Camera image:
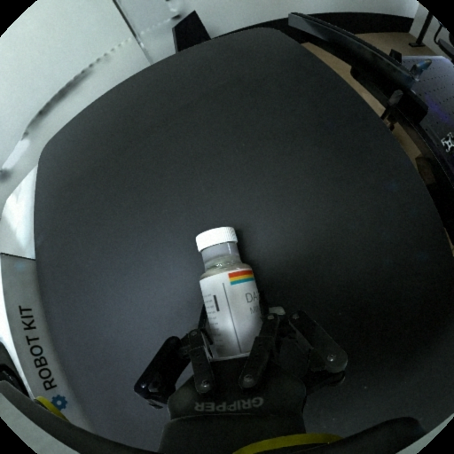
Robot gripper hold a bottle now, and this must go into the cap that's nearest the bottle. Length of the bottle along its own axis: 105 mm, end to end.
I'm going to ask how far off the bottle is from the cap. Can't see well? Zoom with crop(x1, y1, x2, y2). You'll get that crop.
crop(140, 230, 310, 400)
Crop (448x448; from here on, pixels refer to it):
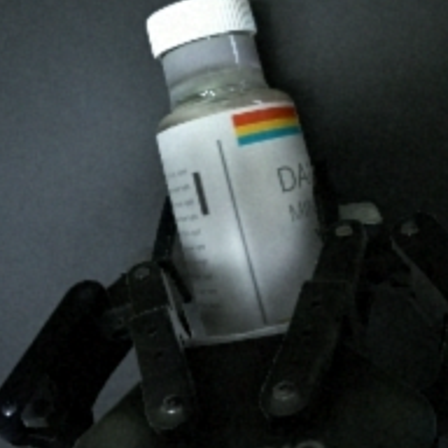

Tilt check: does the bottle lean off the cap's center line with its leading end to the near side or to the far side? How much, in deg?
far side, 6 degrees

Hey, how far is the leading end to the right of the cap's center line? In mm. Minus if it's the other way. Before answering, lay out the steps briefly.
Leading end at (208, 51), cap at (205, 45)
Gap along the axis ≈ 3.0 mm
Pushed straight in, it lands at (206, 43)
Its miss has a component of 0.6 px right
Scale that way ≈ 2.67 px/mm
Offset = 0.6 / 2.67 = 0.2 mm
=> 0.2

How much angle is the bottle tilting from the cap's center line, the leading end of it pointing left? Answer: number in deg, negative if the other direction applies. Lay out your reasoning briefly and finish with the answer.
Leading end at (208, 51)
50 mm back along its center line: (241, 184)
If it were straight, that would be at (243, 183)
The difference has a component of 2.3 px left
At about 2.82 px/mm, that's 2.3 / 2.82 = 0.8 mm
Its back end leans asin(0.8 / 50) = 1° that way, so its leading end points right
=> -1

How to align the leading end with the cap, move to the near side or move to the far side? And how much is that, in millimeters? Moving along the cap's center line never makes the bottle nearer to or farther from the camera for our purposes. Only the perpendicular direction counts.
Can't tell exactly from this view: probably between 14.0 mm to the near side and 8.0 mm to the far side. A closer look or another angle would help.

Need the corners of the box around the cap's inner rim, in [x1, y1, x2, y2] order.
[161, 31, 250, 58]

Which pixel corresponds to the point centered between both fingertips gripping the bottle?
(252, 193)

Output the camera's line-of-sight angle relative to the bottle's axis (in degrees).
75 degrees

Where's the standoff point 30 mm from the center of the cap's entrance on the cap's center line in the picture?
(226, 122)
